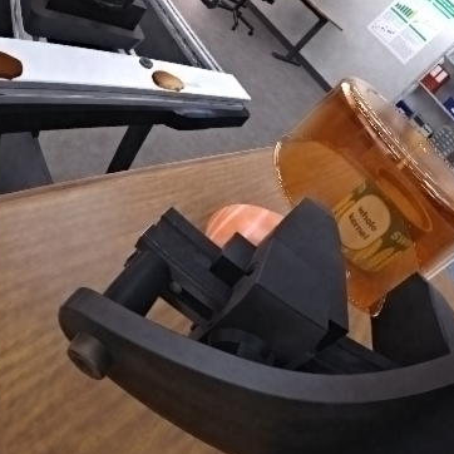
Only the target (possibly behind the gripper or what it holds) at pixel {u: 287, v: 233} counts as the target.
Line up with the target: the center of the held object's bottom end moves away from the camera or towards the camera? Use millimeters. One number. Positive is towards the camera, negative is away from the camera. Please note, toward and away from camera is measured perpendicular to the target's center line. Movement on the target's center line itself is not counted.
-3.0
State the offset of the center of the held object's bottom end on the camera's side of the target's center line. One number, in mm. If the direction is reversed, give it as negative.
3.0
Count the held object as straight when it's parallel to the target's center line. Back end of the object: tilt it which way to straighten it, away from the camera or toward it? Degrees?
Away from the camera, 2°
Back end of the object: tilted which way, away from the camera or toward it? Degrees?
Toward the camera, 2°
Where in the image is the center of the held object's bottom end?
[354, 209]
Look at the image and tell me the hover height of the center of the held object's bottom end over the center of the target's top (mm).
34.8
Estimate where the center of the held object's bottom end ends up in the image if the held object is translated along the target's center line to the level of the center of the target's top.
[301, 254]
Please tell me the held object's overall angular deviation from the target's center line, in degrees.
2
